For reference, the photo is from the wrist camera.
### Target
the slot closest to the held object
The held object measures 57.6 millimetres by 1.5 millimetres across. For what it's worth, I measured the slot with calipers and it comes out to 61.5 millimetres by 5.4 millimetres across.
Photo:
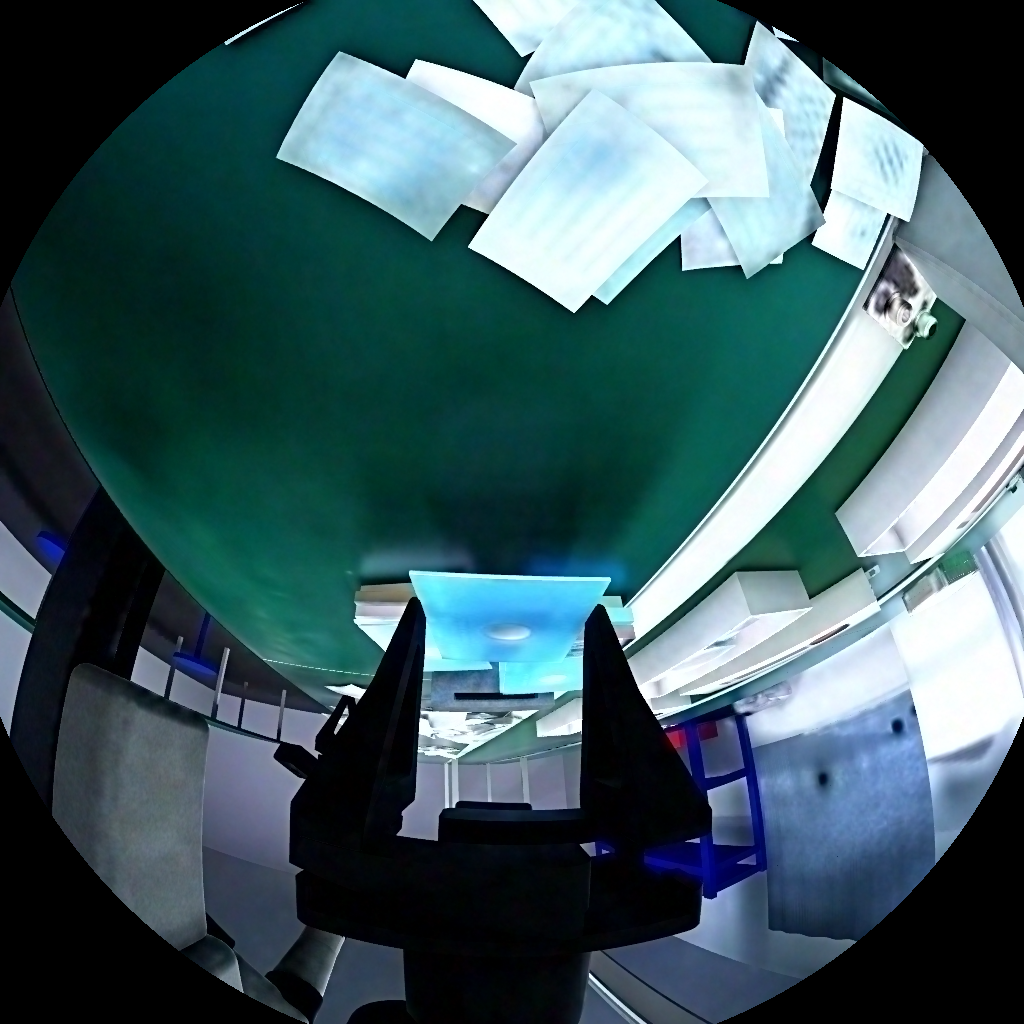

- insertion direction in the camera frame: [-0.09, 0.63, 0.77]
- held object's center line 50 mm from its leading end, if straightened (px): [510, 621]
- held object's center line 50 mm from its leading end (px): [505, 624]
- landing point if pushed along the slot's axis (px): [493, 699]
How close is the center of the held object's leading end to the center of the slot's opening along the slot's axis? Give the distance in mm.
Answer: Unclear when looking along the axis: probably 93 to 122 mm. A side view would settle it.
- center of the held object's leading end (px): [502, 660]
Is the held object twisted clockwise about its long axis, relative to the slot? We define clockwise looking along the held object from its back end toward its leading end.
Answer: yes
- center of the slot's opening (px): [496, 696]
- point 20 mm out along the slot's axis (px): [497, 690]
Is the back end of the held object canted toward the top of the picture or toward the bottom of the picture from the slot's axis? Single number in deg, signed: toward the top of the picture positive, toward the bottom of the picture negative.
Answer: -1
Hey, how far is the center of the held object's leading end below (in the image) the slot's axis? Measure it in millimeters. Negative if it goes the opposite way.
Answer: 2.9
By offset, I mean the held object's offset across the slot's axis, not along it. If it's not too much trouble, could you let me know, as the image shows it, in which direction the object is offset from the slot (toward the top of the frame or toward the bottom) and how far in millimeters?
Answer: Toward the bottom of the frame, 2.9 mm
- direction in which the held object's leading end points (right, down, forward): [-0.05, 0.62, 0.79]
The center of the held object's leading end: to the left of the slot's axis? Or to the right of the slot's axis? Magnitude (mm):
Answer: left, 2.0 mm
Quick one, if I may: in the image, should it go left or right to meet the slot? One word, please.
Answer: right
